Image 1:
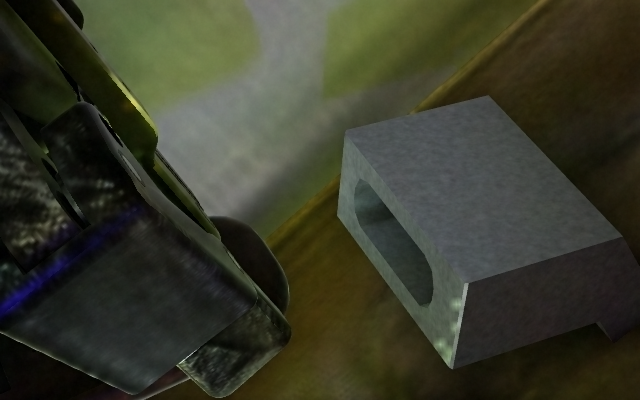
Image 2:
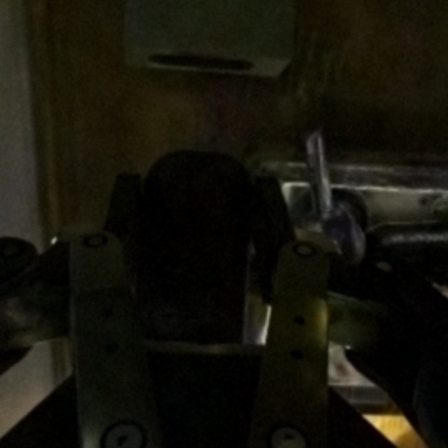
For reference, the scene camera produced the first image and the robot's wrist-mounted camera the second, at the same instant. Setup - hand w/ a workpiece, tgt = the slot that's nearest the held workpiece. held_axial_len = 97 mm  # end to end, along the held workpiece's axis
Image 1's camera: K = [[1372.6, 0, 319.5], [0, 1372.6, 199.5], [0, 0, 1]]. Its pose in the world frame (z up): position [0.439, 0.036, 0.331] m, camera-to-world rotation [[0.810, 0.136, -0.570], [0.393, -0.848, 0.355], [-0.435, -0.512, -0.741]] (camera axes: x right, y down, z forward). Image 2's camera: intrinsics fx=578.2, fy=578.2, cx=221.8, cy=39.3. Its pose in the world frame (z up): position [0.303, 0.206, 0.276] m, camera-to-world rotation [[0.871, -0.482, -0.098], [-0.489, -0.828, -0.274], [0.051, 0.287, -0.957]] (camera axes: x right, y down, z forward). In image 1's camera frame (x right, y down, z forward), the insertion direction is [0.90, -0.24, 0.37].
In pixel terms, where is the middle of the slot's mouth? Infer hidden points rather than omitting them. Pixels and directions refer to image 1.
(392, 241)

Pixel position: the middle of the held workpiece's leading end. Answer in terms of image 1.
(274, 258)

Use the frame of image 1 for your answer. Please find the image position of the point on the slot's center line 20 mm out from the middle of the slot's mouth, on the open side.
(314, 263)

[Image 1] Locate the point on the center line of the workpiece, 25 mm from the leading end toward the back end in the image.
(169, 305)

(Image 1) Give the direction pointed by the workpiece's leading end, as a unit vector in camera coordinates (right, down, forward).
[0.89, -0.39, 0.24]

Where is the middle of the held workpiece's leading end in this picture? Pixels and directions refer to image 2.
(200, 149)

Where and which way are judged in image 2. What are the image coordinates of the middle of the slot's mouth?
(200, 62)

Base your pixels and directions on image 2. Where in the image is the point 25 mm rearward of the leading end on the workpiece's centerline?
(195, 227)

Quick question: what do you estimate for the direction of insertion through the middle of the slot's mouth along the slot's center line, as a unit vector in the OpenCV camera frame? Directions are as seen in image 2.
[0.05, -0.96, 0.29]

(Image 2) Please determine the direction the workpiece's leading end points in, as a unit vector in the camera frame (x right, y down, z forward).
[0.07, -0.99, 0.09]

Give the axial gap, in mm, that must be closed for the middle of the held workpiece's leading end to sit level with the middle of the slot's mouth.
31 mm

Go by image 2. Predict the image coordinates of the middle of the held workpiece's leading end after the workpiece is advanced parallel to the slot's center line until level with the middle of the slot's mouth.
(206, 58)

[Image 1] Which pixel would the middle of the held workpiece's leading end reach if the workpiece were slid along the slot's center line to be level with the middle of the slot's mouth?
(398, 224)

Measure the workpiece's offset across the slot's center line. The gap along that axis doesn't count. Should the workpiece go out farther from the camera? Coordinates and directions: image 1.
Yes

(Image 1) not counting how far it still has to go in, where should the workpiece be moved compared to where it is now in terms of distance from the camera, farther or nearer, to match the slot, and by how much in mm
farther, 6 mm

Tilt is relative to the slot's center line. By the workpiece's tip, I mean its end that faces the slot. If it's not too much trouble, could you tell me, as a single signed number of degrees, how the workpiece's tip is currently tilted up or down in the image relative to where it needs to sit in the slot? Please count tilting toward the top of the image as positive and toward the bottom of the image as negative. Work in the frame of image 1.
+8°

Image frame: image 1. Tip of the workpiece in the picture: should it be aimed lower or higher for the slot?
lower

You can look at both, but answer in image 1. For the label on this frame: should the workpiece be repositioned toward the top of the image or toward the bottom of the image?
Bottom

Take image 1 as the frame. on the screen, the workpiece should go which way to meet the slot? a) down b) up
a

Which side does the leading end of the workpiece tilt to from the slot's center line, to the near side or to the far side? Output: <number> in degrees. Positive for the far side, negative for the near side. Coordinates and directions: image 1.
-8

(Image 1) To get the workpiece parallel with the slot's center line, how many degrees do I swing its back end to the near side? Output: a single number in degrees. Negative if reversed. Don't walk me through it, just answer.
+8
